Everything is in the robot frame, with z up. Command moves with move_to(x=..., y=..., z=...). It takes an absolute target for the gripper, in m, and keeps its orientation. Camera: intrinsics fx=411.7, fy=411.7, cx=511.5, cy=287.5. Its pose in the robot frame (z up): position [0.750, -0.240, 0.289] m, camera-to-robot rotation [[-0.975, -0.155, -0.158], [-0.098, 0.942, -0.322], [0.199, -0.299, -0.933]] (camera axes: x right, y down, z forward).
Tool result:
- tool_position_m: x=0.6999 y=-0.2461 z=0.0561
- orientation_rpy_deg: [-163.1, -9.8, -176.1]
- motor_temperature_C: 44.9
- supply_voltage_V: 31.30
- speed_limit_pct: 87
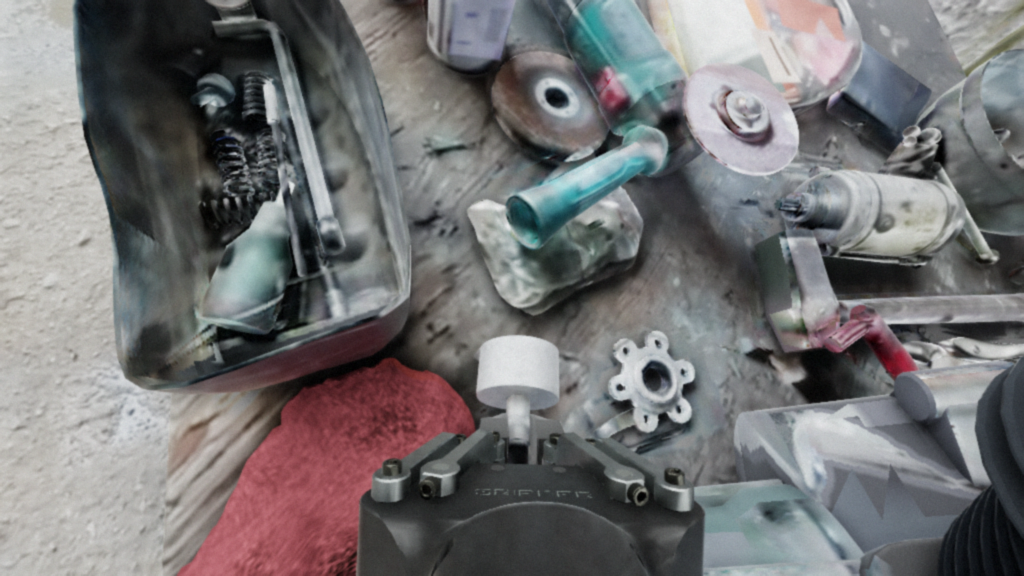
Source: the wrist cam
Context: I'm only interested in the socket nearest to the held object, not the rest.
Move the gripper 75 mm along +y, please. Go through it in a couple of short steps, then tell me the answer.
Now at x=0.6999 y=-0.2461 z=0.0561
Move by x=0.0000 y=0.0750 z=0.0000
x: 0.6999 + 0.0000 = 0.6999
y: -0.2461 + 0.0750 = -0.1711
z: 0.0561 + 0.0000 = 0.0561
Final answer: move_to(x=0.6999, y=-0.1711, z=0.0561)
